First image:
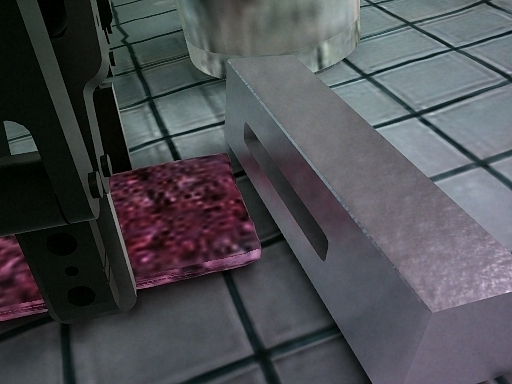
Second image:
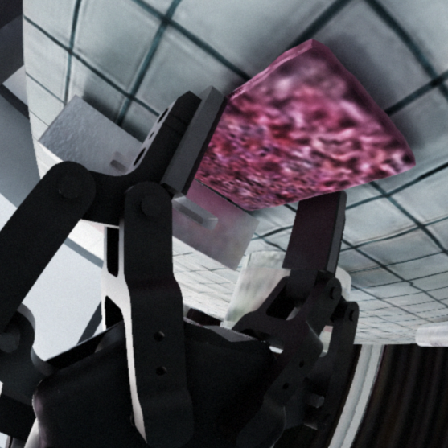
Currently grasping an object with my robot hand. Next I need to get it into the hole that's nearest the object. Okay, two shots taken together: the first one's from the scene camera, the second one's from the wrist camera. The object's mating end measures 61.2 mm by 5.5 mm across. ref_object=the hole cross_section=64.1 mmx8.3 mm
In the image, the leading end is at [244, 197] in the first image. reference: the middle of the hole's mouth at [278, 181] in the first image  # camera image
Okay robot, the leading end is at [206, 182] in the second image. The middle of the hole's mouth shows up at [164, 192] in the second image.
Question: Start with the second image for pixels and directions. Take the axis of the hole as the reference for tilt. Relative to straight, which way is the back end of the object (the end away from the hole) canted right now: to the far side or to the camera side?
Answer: Far side
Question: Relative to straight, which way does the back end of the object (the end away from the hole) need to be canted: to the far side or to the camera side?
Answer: Camera side
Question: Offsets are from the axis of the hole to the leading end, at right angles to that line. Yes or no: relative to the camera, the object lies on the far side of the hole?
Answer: Yes
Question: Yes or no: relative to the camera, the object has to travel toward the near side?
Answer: Yes
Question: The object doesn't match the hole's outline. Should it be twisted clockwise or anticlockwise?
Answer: clockwise
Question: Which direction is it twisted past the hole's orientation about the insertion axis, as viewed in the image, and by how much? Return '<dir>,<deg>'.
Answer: counterclockwise,4
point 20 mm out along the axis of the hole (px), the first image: [213, 191]
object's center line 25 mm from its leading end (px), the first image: [169, 213]
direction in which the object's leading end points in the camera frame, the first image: [0.97, -0.20, 0.12]
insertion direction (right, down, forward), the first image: [0.94, -0.15, 0.31]
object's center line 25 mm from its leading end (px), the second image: [236, 171]
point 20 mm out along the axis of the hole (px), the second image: [174, 188]
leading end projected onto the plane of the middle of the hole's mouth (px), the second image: [203, 183]
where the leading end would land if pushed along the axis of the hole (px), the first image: [257, 195]
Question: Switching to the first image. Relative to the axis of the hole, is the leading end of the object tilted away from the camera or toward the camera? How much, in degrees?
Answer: 12° toward
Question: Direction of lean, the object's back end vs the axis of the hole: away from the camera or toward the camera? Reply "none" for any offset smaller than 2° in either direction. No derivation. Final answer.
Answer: away
